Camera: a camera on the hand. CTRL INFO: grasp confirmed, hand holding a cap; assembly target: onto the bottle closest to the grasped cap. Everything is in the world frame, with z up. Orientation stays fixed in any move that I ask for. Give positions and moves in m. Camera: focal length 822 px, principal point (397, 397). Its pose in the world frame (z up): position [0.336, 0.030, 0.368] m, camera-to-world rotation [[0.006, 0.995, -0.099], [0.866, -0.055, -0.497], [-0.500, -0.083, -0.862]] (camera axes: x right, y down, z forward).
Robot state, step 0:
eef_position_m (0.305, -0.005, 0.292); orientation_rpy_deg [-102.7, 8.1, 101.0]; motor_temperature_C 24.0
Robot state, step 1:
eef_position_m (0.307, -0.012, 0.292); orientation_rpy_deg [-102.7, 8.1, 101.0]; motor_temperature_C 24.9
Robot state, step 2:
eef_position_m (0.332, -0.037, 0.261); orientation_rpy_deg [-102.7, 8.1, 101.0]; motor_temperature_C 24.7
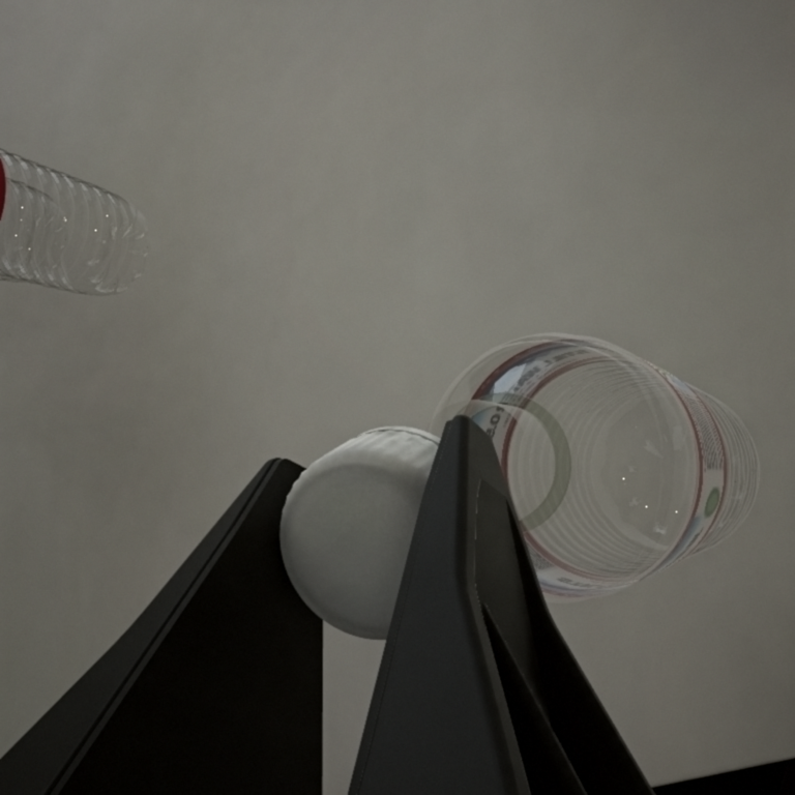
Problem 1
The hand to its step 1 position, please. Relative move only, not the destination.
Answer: (-0.025, 0.025, 0.031)

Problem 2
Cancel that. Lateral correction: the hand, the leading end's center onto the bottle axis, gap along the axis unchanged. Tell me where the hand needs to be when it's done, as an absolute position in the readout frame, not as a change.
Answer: (0.323, -0.040, 0.261)
